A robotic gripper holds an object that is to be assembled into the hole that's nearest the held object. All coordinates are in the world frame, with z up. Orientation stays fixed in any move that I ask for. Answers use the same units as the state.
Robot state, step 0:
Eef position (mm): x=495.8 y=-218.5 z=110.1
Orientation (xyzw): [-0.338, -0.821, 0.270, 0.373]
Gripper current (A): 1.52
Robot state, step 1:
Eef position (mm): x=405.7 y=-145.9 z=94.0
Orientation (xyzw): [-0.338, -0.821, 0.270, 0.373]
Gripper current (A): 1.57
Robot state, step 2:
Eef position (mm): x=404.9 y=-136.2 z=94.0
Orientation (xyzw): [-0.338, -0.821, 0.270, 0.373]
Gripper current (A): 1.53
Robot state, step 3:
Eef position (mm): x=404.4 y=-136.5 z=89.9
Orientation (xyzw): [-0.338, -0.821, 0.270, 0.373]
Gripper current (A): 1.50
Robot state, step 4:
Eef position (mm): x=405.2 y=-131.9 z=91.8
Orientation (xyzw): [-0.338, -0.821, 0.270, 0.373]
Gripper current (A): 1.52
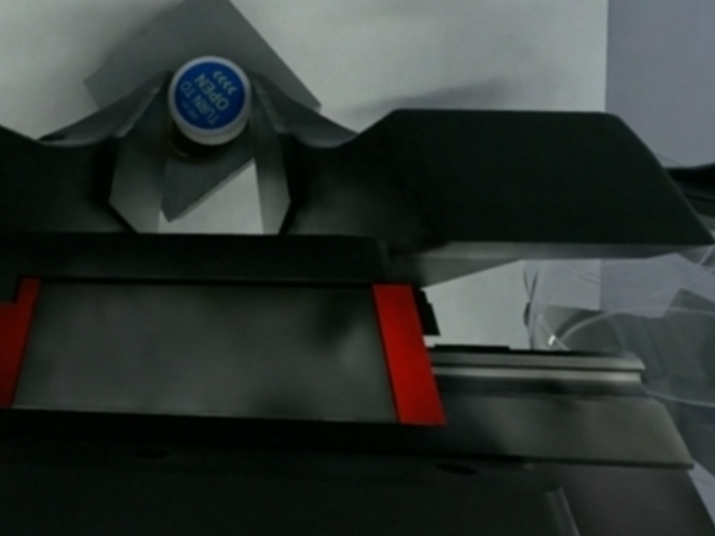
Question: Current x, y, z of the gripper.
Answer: x=405.2 y=-131.9 z=91.8

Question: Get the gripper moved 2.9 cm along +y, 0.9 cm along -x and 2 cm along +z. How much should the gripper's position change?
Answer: x=-9.0 y=29.0 z=20.0
